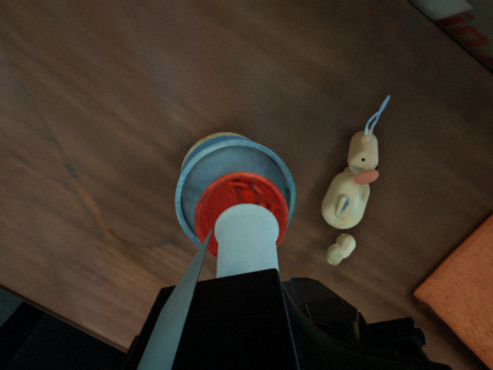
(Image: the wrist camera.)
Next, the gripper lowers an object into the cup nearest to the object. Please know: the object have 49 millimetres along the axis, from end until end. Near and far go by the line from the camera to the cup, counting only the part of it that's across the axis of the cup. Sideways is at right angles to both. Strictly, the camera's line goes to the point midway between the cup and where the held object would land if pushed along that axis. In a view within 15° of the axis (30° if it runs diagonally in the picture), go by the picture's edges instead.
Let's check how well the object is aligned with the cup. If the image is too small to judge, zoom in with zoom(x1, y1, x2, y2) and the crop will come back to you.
zoom(180, 150, 340, 310)
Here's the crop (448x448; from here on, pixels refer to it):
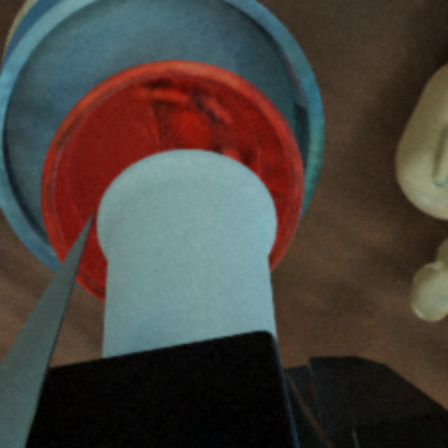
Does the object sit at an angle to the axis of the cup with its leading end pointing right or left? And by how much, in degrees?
Right, 13.6°
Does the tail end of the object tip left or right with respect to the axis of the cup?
Left
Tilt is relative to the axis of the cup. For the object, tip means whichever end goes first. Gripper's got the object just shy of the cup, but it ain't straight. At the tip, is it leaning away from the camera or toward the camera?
Toward
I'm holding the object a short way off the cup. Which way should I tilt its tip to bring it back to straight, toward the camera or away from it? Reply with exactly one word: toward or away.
away
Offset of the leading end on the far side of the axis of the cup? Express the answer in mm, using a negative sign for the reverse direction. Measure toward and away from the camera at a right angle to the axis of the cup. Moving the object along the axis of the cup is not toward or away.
0.0
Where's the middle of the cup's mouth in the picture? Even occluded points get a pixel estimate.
(175, 194)
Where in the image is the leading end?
(186, 221)
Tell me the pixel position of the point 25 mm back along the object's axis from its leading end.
(189, 328)
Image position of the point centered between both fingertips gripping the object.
(195, 423)
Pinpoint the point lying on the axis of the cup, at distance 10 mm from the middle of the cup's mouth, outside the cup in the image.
(182, 210)
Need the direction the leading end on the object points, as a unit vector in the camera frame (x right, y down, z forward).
[-0.02, -0.53, 0.85]
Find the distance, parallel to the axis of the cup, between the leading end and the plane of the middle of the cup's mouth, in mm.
16.3 mm
